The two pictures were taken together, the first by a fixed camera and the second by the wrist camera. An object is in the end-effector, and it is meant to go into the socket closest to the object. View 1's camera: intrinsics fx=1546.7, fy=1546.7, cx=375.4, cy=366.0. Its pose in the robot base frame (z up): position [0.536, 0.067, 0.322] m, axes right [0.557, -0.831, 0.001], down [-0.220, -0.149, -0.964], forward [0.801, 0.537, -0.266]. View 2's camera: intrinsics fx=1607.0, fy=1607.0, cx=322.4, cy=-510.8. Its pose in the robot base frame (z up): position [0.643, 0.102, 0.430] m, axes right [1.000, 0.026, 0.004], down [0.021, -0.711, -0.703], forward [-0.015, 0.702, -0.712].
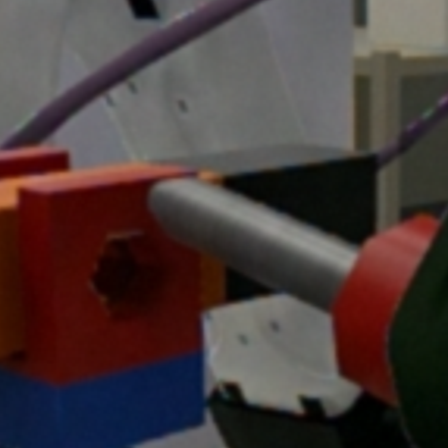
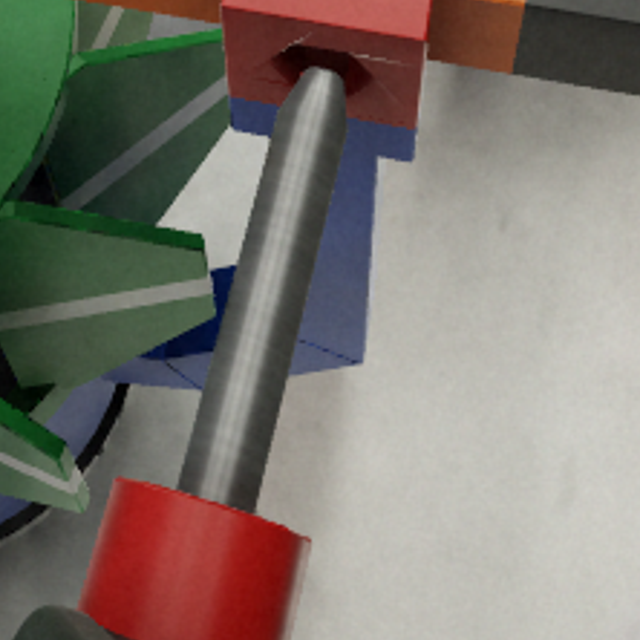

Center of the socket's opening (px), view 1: x=130, y=275
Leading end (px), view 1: x=161, y=197
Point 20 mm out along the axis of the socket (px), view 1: x=278, y=309
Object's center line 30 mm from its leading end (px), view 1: x=381, y=298
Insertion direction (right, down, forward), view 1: [-0.74, -0.19, 0.65]
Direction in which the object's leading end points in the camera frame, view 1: [-0.67, -0.34, 0.66]
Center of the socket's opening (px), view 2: x=321, y=69
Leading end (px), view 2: x=325, y=73
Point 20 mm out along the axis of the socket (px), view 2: x=276, y=305
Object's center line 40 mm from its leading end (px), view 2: x=180, y=637
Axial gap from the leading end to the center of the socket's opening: 3.7 mm
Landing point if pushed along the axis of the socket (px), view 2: x=332, y=32
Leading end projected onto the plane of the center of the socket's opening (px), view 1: x=136, y=192
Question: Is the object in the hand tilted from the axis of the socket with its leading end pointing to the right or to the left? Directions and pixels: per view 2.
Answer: Right
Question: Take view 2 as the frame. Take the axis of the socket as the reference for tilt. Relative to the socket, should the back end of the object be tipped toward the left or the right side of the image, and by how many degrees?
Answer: Toward the right side, 4 degrees
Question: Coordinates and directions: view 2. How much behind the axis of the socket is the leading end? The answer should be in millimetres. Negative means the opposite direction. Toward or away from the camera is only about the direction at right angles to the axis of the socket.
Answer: -7.8
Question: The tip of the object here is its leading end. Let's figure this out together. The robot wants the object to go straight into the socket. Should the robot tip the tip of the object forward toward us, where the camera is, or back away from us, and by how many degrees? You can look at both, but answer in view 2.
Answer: Back away from us, 9 degrees.
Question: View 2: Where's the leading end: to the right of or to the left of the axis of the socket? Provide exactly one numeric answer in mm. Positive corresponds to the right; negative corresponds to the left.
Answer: +0.4
